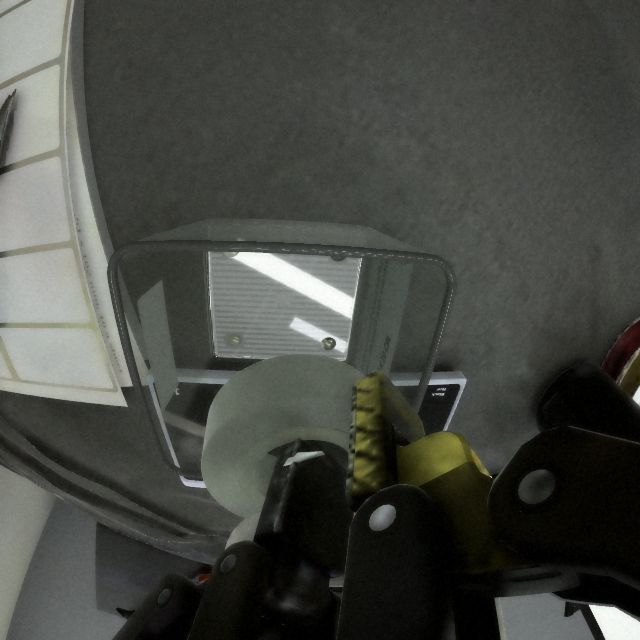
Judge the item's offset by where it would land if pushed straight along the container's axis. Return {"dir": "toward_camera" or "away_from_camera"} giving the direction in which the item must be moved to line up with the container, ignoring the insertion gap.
{"dir": "toward_camera"}
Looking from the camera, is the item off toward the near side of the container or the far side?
Far side
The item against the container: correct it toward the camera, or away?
toward the camera
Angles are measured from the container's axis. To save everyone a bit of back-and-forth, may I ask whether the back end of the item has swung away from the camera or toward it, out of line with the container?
Toward
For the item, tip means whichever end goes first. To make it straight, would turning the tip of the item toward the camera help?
Yes
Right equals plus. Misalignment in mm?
5.9 mm
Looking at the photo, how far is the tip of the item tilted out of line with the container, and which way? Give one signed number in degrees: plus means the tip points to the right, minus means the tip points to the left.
-5°
